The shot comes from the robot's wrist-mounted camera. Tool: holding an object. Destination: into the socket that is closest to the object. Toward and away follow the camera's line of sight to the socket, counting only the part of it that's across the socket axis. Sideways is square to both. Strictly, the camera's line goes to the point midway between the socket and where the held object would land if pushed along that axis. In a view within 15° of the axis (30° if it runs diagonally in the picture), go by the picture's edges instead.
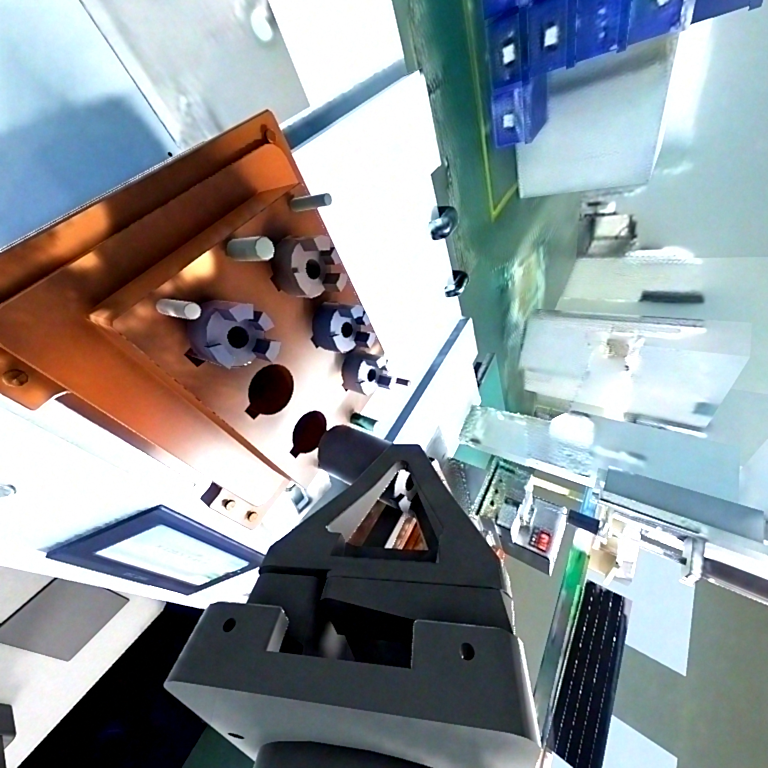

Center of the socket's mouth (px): (308,434)
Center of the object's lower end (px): (335,447)
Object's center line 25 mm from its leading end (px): (368,462)
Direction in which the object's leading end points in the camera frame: [-0.79, -0.20, 0.58]
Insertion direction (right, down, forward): [-0.79, -0.20, 0.58]
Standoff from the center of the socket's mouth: 30.4 mm
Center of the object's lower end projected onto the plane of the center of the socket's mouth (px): (301,431)
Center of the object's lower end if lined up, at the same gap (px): (342,449)
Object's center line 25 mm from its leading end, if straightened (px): (368,462)

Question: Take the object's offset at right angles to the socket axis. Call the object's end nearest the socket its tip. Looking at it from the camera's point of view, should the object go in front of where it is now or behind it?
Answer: behind

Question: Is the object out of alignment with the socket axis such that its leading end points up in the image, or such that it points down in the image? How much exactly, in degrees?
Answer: 0 deg
